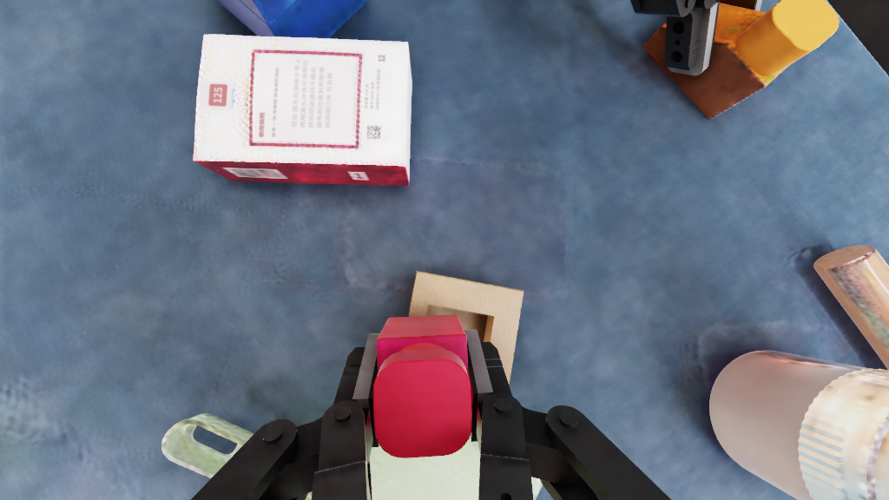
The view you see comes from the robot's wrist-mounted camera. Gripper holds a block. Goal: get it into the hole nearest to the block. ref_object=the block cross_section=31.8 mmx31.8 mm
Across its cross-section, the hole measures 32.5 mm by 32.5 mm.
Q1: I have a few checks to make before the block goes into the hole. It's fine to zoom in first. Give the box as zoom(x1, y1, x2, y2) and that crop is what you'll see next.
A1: zoom(300, 220, 580, 500)
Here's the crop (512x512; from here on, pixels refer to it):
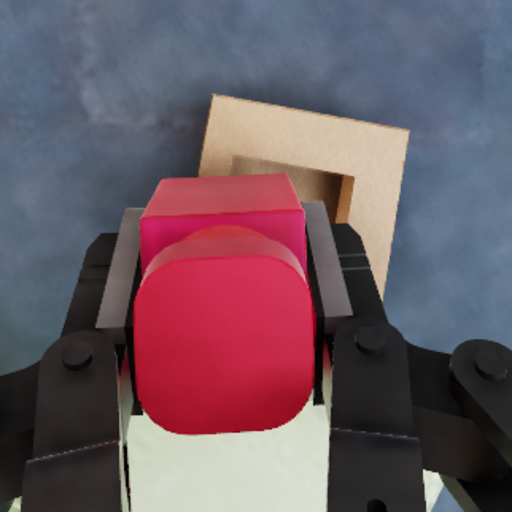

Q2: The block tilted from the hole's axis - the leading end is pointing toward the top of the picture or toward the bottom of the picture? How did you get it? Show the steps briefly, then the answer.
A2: Leading end at (227, 239)
50 mm back along its center line: (224, 322)
If it were straight, that would be at (221, 290)
The difference has a component of 33.2 px toward the bottom of the picture
At about 5.95 px/mm, that's 33.2 / 5.95 = 5.6 mm
Its rear end leans asin(5.6 / 50) = 6° that way, so its leading end points toward the top of the picture
Answer: up

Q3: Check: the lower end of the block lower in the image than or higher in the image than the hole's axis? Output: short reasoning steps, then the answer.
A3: Leading end at (227, 239), hole at (283, 227)
Gap along the axis ≈ 5.6 mm
Pushed straight in, it lands at (227, 235)
Its miss has a component of 7.5 px toward the bottom of the picture
Scale that way ≈ 3.95 px/mm
Offset = 7.5 / 3.95 = 1.9 mm
Answer: lower

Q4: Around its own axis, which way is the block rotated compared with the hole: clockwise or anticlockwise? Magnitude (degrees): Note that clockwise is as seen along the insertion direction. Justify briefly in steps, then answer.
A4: Across its leading end, its midline runs from (163, 242) to (290, 235)
Matched to the hole, that would run from (164, 228) to (289, 250)
So it's rolled about 13° anticlockwise
Answer: anticlockwise, 13°
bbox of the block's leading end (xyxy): [160, 172, 293, 306]
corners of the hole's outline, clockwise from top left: (233, 154), (355, 176), (334, 302), (209, 280)
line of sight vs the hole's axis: 10°
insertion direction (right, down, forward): [-0.04, 0.10, 0.99]
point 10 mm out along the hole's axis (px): (285, 234)
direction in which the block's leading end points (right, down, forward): [-0.05, -0.01, 1.00]
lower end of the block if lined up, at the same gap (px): (284, 231)
